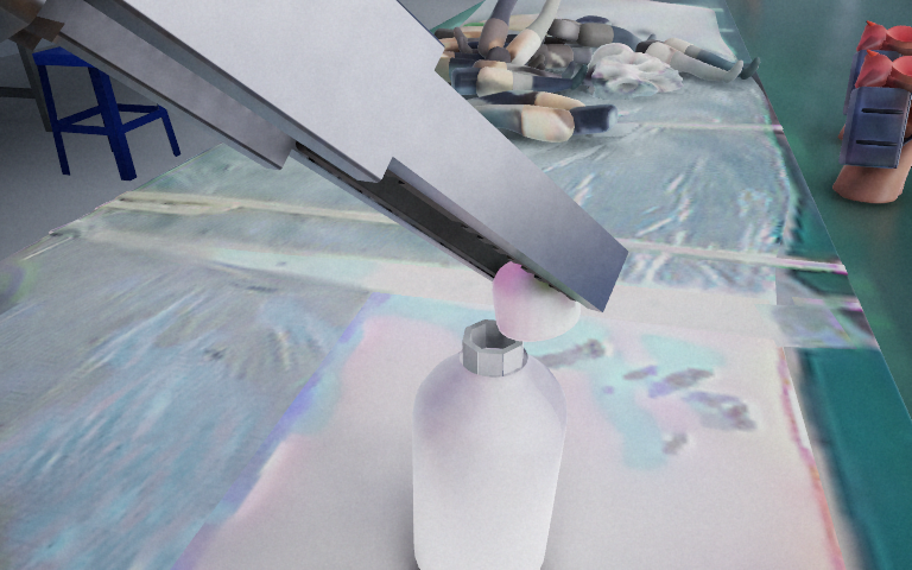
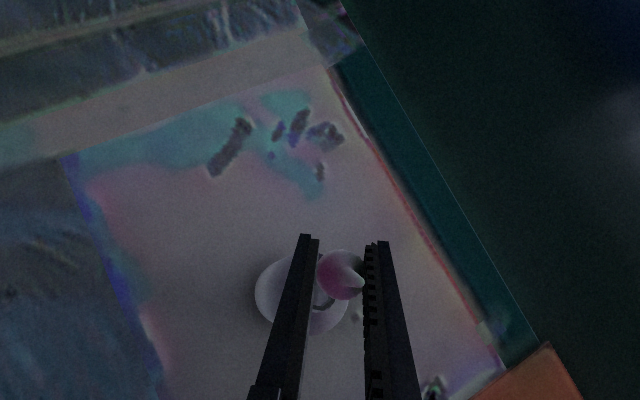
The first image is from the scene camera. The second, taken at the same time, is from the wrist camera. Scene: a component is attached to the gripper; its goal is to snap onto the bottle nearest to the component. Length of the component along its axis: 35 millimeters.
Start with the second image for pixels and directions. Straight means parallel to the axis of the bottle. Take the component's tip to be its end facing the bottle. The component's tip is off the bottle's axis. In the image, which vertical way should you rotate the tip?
Down
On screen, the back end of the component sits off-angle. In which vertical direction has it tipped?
Down
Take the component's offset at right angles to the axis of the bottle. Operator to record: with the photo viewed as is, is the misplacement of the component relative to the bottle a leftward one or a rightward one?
Rightward
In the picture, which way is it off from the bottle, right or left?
right
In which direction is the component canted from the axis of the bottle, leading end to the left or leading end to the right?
Right
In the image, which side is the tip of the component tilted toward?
Right
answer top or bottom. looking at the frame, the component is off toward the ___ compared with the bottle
top
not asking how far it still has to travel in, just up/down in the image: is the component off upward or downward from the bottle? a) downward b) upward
b
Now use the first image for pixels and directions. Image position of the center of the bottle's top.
x=493, y=336
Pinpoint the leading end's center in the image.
x=538, y=320
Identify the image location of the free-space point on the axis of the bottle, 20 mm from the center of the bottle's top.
x=493, y=246
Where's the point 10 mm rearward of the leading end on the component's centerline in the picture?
x=532, y=278
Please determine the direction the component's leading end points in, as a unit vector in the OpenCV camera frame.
[0.17, 0.83, 0.53]
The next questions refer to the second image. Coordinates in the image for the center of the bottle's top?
x=319, y=292
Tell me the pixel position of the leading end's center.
x=338, y=272
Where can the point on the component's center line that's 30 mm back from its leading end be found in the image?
x=354, y=280
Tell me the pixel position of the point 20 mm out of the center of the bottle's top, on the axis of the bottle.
x=331, y=291
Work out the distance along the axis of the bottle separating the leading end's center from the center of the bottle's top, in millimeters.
3 mm
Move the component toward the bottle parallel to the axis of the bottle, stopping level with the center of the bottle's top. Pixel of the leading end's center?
x=336, y=273
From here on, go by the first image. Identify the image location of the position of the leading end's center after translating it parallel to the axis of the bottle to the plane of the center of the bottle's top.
x=537, y=333
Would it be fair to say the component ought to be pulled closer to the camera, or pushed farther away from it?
pulled
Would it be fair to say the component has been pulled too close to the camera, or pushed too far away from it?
pushed
